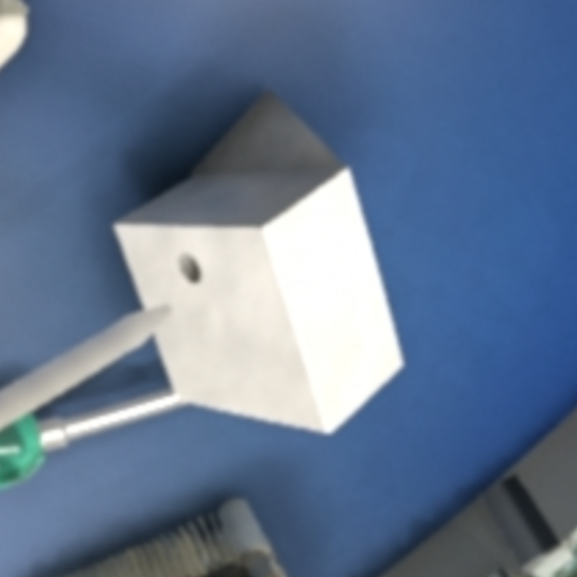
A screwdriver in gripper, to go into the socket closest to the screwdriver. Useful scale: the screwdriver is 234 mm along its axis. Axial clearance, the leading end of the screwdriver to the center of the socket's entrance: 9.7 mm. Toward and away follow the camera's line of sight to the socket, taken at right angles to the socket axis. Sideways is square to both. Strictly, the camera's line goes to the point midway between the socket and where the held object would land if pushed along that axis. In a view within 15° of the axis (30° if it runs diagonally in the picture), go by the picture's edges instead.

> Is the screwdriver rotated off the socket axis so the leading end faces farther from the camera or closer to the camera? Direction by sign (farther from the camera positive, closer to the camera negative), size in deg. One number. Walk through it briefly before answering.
If it were straight, the screwdriver would be seen about 58° from end-on
It's seen about 51° from end-on
Its tail end leans 58 - 51 = 7° closer to the camera, so its leading end points farther from the camera
Answer: 7
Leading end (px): (169, 308)
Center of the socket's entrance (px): (189, 268)
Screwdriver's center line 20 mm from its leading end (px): (100, 350)
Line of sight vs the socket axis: 55 deg
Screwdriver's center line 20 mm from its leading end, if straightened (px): (96, 356)
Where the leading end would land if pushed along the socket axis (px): (202, 286)
